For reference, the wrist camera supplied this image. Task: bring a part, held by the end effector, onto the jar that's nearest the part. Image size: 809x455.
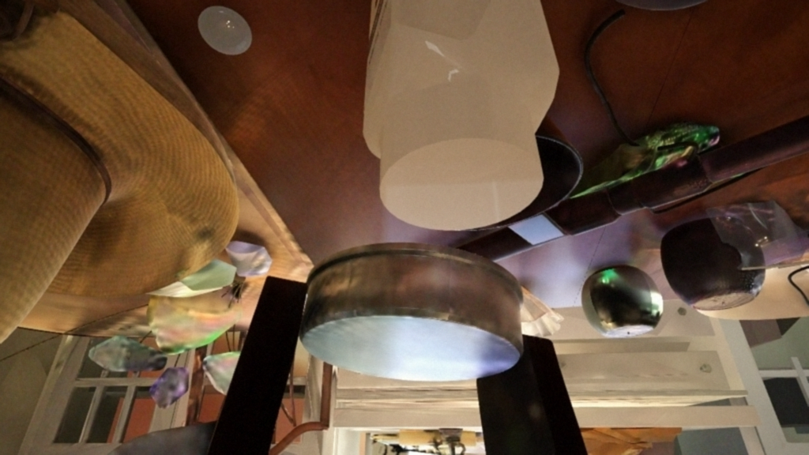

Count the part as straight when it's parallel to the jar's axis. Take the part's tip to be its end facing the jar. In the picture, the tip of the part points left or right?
right
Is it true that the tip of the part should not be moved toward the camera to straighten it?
No
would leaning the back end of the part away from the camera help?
yes
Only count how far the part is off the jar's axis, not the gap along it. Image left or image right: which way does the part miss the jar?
Image left
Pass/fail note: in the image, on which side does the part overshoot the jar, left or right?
Left
